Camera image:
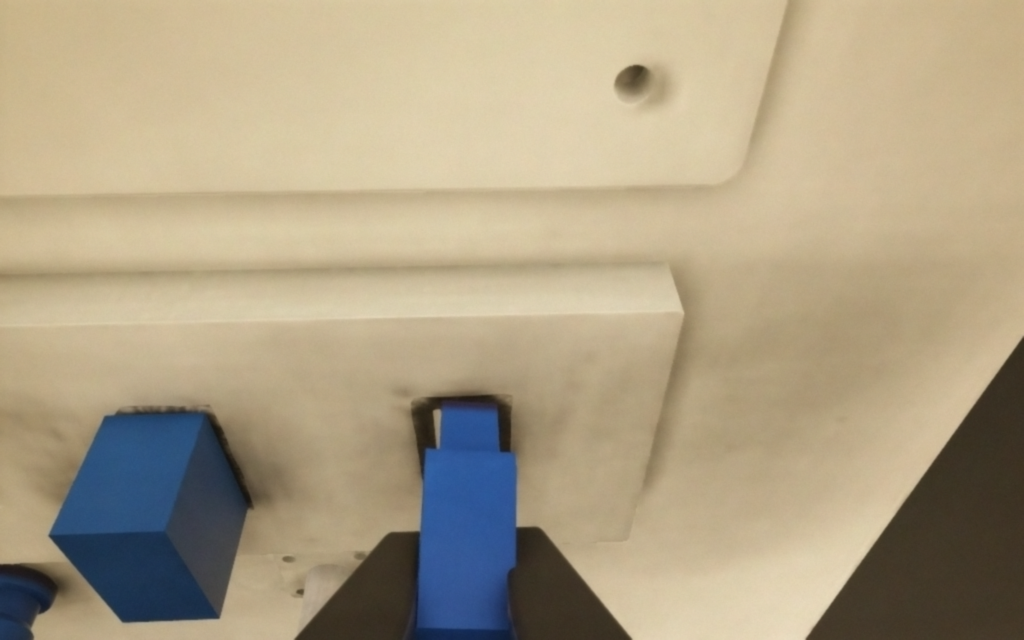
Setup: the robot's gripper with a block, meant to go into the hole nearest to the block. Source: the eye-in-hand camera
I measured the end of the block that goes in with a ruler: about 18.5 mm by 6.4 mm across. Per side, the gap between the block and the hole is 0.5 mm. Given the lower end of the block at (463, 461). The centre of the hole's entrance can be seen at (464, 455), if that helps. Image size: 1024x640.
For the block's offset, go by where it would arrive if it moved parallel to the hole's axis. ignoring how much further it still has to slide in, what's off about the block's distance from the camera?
it's too close
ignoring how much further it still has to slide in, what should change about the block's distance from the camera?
make it farther
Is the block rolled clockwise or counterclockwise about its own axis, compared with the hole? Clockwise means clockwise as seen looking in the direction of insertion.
clockwise
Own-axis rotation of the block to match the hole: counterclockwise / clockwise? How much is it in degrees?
6.3° counterclockwise
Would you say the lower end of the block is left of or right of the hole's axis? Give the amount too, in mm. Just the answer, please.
0.1 mm left
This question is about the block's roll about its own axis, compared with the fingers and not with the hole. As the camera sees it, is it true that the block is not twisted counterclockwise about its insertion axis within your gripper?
Yes
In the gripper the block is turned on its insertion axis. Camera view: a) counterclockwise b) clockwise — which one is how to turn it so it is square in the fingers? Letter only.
a
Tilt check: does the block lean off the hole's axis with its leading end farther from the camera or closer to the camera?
farther
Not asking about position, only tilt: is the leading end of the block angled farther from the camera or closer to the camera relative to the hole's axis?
farther
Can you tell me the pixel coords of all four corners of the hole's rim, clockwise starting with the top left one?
(431, 409), (492, 407), (493, 495), (440, 497)
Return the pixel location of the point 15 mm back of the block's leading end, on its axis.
(462, 559)
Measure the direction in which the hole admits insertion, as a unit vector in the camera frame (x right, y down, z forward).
[-0.05, -0.69, 0.72]
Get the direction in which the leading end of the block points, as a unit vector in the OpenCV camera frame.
[-0.05, -0.52, 0.85]
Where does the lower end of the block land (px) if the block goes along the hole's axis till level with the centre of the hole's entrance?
(463, 433)
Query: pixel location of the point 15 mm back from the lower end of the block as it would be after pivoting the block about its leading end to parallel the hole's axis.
(463, 577)
